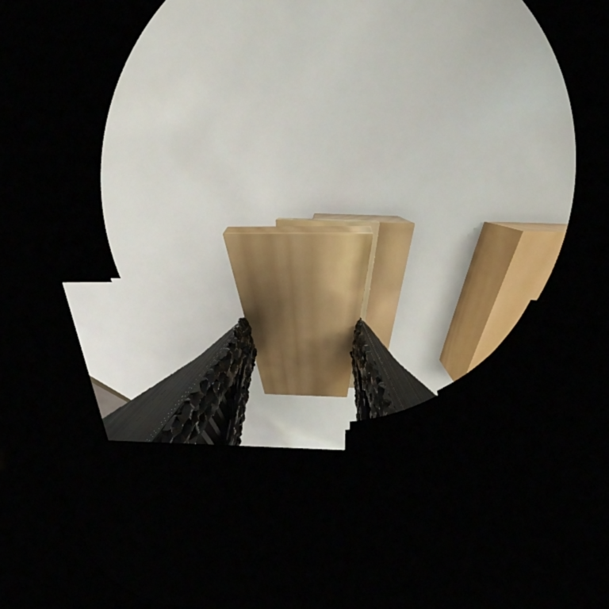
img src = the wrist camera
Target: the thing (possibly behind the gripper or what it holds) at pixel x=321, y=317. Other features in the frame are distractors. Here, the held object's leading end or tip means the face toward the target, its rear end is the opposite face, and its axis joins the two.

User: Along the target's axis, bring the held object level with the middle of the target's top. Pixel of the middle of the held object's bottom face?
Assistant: (305, 309)
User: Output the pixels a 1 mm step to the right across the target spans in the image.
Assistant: 1.9
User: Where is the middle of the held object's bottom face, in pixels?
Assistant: (303, 329)
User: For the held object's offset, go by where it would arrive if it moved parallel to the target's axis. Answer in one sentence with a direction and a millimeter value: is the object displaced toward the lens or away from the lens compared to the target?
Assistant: It is displaced 4 mm toward the lens.
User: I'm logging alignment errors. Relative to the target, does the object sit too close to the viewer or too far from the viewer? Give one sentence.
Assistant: It sits too close to the viewer.
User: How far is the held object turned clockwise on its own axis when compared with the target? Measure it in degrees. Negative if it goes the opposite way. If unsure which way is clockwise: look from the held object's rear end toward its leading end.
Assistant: -2
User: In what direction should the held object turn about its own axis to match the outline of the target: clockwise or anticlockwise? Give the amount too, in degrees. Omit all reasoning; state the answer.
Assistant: clockwise, 2°
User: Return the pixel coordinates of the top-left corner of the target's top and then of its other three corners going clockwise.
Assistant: (274, 219), (381, 222), (355, 388), (279, 384)
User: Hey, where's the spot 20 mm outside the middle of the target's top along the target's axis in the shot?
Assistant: (321, 338)
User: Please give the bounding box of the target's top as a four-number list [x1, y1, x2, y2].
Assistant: [274, 219, 381, 388]
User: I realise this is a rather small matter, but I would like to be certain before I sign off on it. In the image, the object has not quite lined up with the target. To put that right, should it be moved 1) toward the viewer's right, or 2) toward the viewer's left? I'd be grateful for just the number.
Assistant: 1
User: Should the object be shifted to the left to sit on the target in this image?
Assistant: No
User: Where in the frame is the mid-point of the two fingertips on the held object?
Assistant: (303, 327)
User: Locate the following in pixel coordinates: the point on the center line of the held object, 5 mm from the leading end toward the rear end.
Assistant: (302, 337)
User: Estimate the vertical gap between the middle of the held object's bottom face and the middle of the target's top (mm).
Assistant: 20 mm
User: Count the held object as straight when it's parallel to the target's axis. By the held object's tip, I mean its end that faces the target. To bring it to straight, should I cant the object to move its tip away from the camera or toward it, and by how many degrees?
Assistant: Tip away from the camera, 15°
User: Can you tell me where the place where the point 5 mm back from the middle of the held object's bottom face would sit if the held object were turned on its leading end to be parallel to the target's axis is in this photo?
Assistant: (302, 335)
